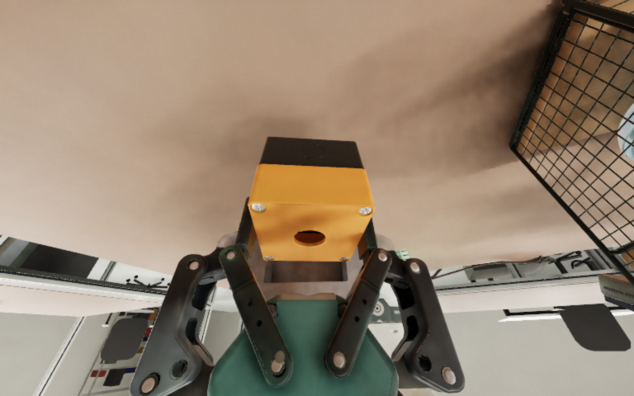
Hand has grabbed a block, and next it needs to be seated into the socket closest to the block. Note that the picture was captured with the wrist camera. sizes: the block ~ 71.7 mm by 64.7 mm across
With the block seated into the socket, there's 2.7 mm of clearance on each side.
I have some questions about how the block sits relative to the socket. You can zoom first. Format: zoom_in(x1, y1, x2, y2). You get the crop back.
zoom_in(210, 150, 390, 330)
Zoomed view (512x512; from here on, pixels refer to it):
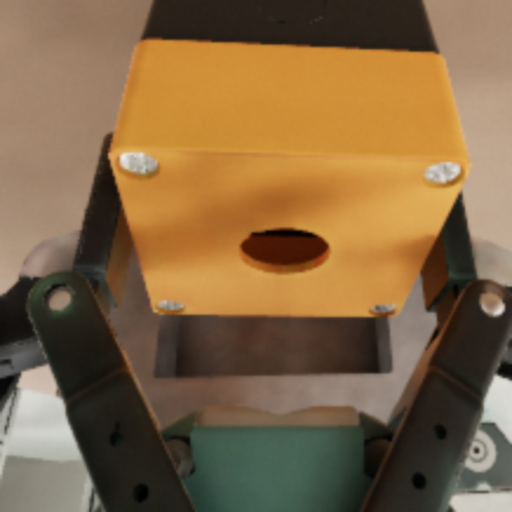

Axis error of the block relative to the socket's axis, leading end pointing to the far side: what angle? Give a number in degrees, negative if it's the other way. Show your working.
If it were straight, the block would be seen about 27° from end-on
It's seen about 32° from end-on
Its back end leans 32 - 27 = 5° to the far side, so its leading end points to the near side
Final answer: -5

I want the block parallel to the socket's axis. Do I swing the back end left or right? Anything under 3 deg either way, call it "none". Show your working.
Leading end at (278, 223)
50 mm back along its center line: (287, 120)
If it were straight, that would be at (272, 133)
The difference has a component of 15.9 px right
At about 3.87 px/mm, that's 15.9 / 3.87 = 4.1 mm
Its back end leans asin(4.1 / 50) = 5° that way, so its leading end points left
Final answer: left

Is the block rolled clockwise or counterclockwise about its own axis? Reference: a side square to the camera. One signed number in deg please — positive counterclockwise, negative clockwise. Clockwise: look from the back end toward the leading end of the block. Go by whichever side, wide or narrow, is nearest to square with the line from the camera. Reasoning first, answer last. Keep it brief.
Across its leading end, its midline runs from (170, 220) to (383, 225)
Square to the camera, that would run from (172, 214) to (384, 231)
So it's rolled about 4° counterclockwise
Final answer: 4

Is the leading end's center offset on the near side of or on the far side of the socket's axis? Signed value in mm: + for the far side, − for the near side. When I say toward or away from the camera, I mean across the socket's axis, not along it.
6.5

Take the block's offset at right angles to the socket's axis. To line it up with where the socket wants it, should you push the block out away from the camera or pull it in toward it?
Pull in

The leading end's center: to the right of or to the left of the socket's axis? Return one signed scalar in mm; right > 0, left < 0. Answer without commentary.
2.6

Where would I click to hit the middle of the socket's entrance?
(274, 270)

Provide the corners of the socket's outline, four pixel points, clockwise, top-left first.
(176, 186), (374, 183), (394, 373), (152, 378)

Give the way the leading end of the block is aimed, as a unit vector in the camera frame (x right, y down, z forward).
[-0.08, 0.65, 0.76]

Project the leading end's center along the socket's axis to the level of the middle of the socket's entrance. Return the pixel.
(280, 253)
